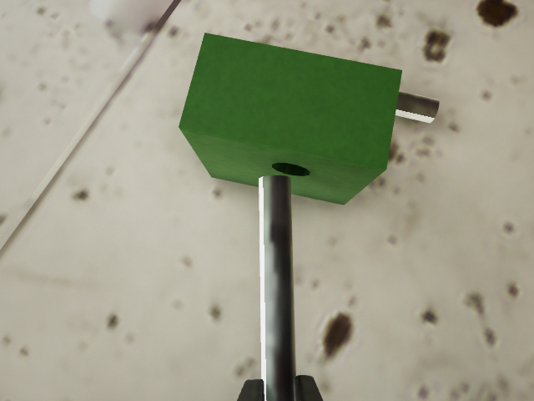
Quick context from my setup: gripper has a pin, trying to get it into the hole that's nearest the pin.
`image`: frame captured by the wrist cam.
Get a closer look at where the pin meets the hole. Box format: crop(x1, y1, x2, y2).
crop(170, 130, 360, 320)
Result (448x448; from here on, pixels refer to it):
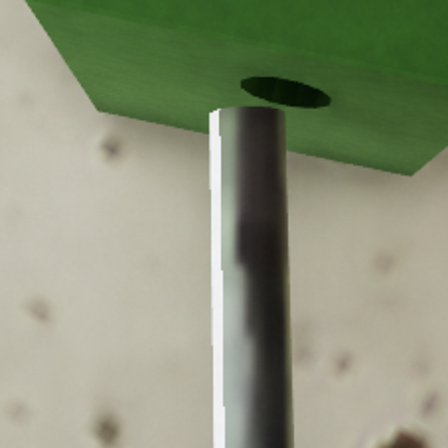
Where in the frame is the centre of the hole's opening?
(285, 93)
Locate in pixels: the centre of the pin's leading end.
(247, 114)
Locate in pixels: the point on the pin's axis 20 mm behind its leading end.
(250, 283)
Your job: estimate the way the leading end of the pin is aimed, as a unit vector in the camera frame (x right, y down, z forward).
[-0.02, -0.99, 0.17]
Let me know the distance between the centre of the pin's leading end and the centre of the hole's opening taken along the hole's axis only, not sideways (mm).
4.9
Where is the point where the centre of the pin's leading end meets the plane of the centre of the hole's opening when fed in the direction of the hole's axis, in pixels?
(255, 76)
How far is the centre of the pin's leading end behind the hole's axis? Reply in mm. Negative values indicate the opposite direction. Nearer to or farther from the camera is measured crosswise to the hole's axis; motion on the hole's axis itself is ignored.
-4.4
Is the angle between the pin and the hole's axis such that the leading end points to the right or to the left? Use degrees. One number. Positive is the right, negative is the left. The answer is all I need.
-13
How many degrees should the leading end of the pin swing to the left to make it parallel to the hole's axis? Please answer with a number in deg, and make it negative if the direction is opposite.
-13
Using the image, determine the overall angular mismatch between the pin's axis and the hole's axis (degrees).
13
